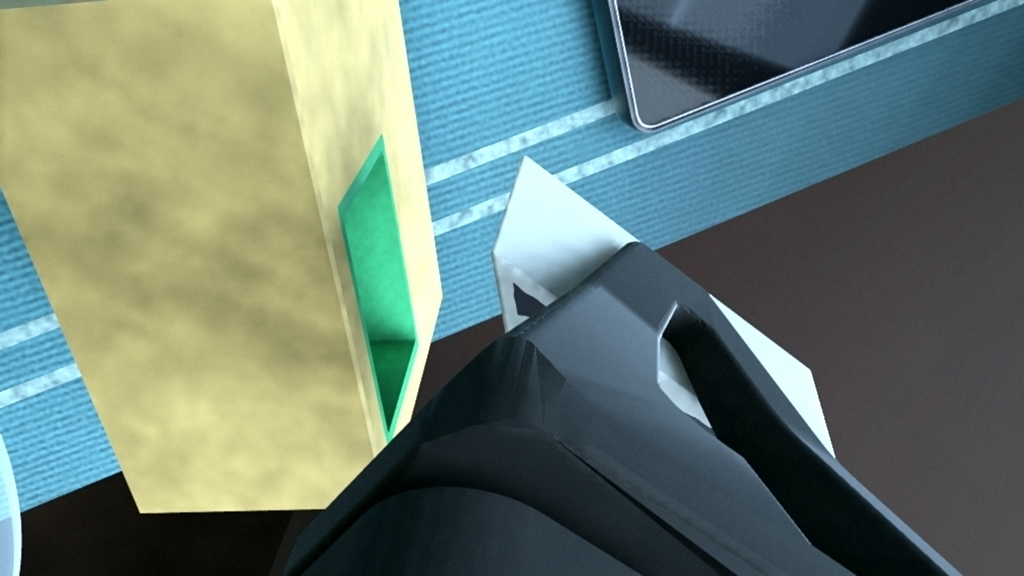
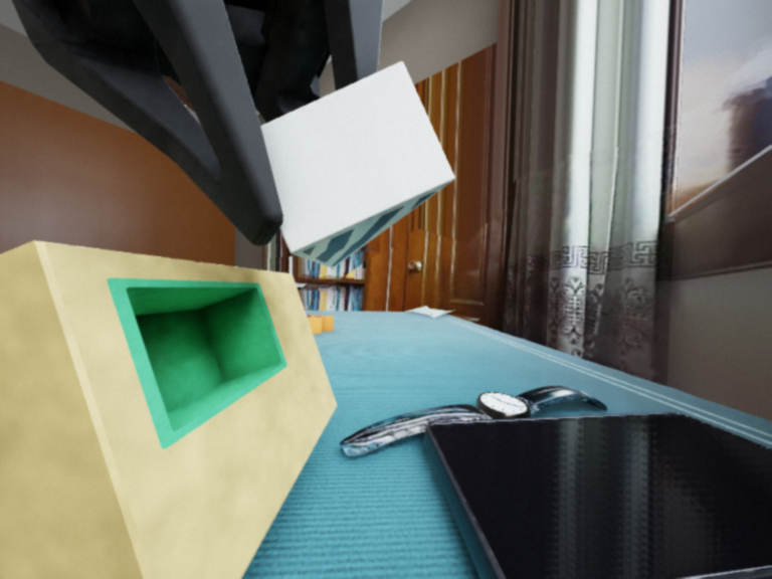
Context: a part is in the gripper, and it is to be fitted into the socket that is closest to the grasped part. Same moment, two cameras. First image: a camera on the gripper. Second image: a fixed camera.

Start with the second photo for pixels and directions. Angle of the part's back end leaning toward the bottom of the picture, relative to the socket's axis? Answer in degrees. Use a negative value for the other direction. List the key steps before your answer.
Leading end at (297,221)
30 mm back along its center line: (386,180)
If it were straight, that would be at (389,186)
The difference has a component of 7.4 px toward the top of the picture
At about 3.52 px/mm, that's 7.4 / 3.52 = 2.1 mm
Its back end leans asin(2.1 / 30) = 4° that way, so its leading end points toward the bottom of the picture
Answer: -4
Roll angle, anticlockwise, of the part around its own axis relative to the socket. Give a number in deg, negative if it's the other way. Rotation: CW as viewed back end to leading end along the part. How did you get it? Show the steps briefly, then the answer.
Across its leading end, its midline runs from (278,178) to (317,263)
Matched to the socket, that would run from (278,178) to (316,263)
So it's rolled about 2° anticlockwise
Answer: +2
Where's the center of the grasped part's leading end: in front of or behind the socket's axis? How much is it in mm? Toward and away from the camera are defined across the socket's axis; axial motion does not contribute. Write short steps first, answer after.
The second photo: leading end at (297,221), socket at (228,337)
The first photo: leading end at (529,328), socket at (385,289)
Let g be the gap along the axis, d the offset away from the second photo's camera, and s the offset downward in the second photo
s ≈ -24.4 mm
In the second photo it looks 26.9 mm out along the axis: 0.78 g + 0.62 d + 0.12 s = 26.9
In the first photo it looks 19.7 mm out along the axis: 0.97 g - 0.17 d + 0.18 s = 19.7
Solving: g = 27.3 mm, d = 13.8 mm
Answer: 13.8 mm behind
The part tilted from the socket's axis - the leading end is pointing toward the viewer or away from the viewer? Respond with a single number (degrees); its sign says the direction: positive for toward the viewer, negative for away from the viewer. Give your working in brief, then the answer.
Leading end at (297,221)
30 mm back along its center line: (386,180)
If it were straight, that would be at (389,186)
The difference has a component of 1.6 px away from the viewer
At about 0.68 px/mm, that's 1.6 / 0.68 = 2.4 mm
Its back end leans asin(2.4 / 30) = 5° that way, so its leading end points toward the viewer
Answer: +5
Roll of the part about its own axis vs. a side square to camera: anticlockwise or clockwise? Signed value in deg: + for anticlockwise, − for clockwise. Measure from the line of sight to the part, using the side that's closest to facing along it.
-23
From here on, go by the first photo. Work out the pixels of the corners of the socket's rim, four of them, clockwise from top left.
(382,149), (415,340), (388,434), (343,218)
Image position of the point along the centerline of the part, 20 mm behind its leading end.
(674,321)
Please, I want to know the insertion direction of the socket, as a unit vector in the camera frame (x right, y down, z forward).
[-0.99, 0.05, 0.09]
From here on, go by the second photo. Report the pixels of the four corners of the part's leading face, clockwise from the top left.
(235,135), (302,202), (332,268), (290,254)
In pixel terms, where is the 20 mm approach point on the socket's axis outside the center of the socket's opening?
(293,314)
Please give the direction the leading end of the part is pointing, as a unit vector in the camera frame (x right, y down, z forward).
[-0.91, 0.41, 0.01]
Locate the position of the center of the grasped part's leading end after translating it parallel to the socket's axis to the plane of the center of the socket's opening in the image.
(218,251)
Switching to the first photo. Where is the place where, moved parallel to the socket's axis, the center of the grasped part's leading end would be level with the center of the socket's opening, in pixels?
(340,336)
